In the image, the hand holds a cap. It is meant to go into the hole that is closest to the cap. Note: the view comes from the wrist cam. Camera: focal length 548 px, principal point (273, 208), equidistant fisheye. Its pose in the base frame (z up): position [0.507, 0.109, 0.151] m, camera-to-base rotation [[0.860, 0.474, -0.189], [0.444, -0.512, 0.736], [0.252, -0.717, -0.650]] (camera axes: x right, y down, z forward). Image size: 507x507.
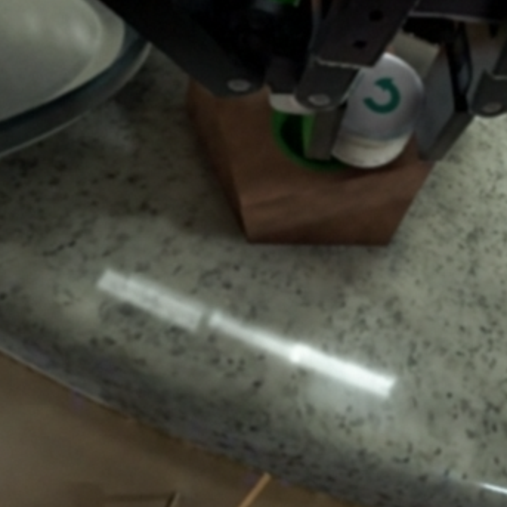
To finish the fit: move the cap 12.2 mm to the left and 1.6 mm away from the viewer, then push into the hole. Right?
No. Tilt the cap's rear end 4 degrees to the left and 5 degrees away from the viewer, pivoting on its leading end. Then make that move, and push it straight in.

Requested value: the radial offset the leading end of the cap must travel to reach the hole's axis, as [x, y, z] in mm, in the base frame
[-12.1, -2.0, -1.3]

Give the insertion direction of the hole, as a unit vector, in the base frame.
[0.00, 0.55, -0.84]

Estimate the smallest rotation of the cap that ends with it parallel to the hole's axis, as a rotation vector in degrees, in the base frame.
[-3, -4, -3]
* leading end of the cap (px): (363, 123)
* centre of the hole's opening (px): (325, 122)
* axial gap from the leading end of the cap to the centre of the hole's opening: 7.3 mm
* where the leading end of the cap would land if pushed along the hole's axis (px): (360, 133)
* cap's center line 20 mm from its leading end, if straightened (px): (370, 91)
